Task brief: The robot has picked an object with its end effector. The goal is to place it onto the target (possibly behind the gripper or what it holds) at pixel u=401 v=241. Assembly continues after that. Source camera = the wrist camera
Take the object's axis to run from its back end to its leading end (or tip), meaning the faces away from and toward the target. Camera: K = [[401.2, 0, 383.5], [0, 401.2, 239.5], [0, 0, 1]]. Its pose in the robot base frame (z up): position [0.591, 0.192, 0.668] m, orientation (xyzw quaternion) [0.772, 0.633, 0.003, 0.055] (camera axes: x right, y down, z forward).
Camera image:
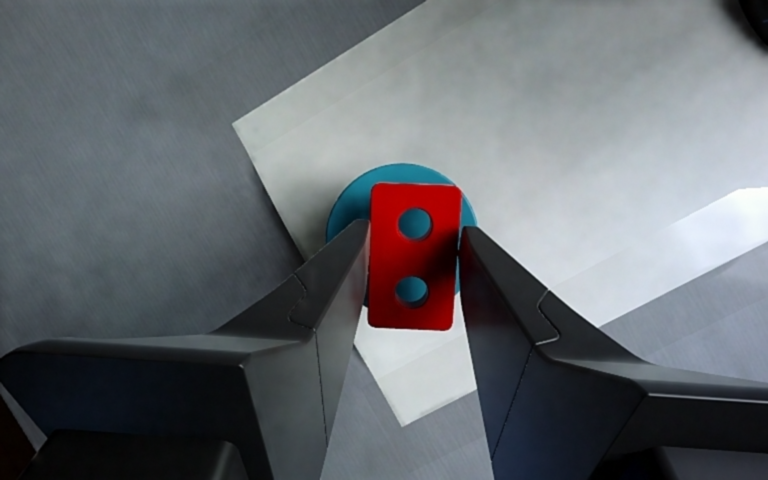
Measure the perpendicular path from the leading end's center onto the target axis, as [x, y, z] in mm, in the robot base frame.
[-3.6, -2.9, 0.0]

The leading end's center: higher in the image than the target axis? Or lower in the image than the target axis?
Lower

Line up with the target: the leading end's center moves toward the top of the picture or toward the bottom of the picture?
Up

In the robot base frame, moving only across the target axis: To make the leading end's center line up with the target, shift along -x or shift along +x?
-x

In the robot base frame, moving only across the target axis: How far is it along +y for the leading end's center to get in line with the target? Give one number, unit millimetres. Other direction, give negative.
-3

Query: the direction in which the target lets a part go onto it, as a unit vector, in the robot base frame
[0.00, 0.00, -1.00]

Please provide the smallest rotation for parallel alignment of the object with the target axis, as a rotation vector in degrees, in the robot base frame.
[1, -6, 0]

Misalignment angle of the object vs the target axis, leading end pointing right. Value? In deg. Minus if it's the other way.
-2

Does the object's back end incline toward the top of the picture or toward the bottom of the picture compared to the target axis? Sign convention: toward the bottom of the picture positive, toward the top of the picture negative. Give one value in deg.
6

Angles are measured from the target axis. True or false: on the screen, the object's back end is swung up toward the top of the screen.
False

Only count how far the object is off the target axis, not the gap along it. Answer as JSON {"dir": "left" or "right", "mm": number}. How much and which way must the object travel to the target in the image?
{"dir": "left", "mm": 4}

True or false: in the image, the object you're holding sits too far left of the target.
False

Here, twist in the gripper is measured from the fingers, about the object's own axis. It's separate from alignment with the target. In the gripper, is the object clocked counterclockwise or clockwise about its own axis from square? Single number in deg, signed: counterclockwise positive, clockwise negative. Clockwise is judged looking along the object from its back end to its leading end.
1
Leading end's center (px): [412, 254]
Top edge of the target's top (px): [401, 162]
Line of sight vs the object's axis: 13°
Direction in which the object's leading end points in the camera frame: [0.03, -0.19, 0.98]

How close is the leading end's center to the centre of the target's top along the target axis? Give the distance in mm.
Can't tell exactly from nearly end-on: about 4 to 19 mm. A side view would settle it.
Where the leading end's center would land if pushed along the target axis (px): [411, 250]
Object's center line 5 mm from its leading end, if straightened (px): [412, 256]
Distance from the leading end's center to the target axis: 5 mm
